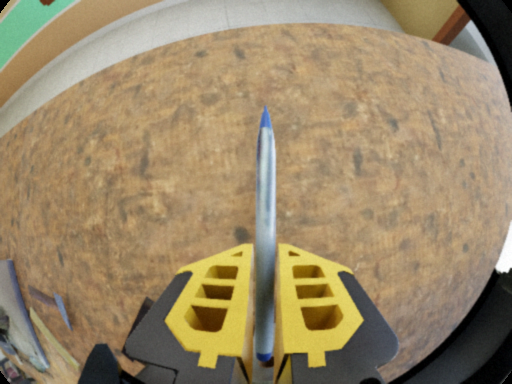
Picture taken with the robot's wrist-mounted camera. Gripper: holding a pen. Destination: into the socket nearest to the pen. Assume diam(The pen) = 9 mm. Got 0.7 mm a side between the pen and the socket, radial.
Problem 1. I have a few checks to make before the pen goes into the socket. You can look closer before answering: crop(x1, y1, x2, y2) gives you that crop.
crop(230, 284, 330, 384)
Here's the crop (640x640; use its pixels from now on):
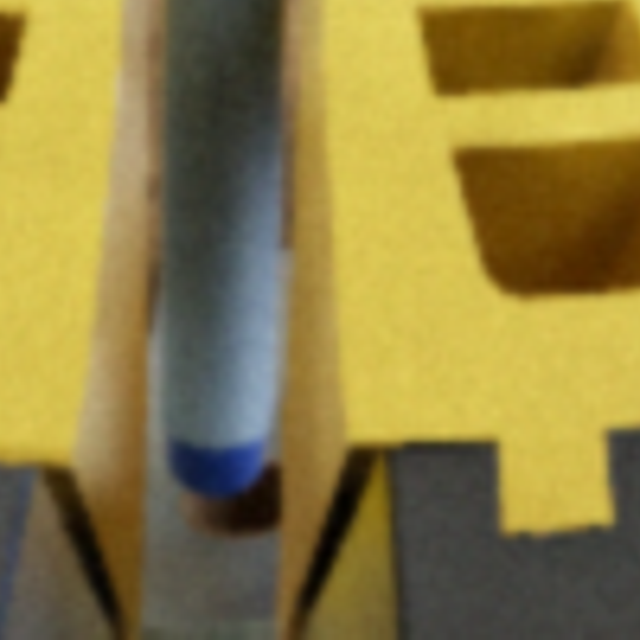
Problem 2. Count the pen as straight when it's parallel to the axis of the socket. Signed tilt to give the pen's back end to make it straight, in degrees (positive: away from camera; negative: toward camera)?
+3°
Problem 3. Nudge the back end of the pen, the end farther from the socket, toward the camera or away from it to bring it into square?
Away from it
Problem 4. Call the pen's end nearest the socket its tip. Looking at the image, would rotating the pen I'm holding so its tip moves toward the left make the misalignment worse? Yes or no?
Yes
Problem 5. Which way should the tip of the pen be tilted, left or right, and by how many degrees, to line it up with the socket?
Right, 9 degrees
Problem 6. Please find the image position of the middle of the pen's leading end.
[214, 476]
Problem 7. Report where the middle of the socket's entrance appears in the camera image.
[248, 497]
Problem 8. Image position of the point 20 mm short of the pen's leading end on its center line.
[219, 295]
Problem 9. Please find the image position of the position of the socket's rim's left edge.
[186, 508]
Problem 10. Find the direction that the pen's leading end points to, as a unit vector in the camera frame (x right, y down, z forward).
[0.00, 1.00, -0.07]
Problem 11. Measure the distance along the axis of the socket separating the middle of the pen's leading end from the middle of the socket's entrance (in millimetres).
2.3 mm
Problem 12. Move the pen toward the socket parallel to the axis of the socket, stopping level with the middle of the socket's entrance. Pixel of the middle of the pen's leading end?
[218, 495]
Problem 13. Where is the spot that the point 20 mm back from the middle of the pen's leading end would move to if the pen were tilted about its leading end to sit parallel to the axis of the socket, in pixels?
[177, 294]
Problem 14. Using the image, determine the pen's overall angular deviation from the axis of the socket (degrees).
10°
